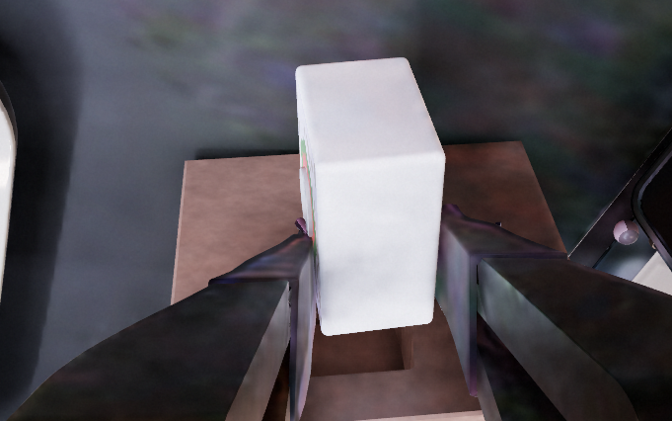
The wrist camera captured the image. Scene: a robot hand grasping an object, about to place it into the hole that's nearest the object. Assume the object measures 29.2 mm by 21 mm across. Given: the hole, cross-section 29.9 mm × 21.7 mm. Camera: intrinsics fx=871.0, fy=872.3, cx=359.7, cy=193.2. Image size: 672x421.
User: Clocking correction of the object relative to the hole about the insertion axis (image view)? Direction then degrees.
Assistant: CW 4 deg
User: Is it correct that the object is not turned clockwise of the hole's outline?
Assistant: Yes
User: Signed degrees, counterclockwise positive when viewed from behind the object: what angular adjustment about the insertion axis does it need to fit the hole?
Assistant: -4
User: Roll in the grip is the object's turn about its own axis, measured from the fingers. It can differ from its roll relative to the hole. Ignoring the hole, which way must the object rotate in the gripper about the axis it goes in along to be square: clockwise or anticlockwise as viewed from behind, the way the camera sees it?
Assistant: clockwise
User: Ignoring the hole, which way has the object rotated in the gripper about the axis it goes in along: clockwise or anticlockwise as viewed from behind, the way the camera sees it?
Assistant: anticlockwise
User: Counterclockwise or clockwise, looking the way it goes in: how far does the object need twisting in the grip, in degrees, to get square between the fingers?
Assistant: clockwise, 6 degrees
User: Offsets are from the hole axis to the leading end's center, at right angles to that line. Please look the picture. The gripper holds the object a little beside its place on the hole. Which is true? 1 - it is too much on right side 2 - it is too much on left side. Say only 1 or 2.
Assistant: 1
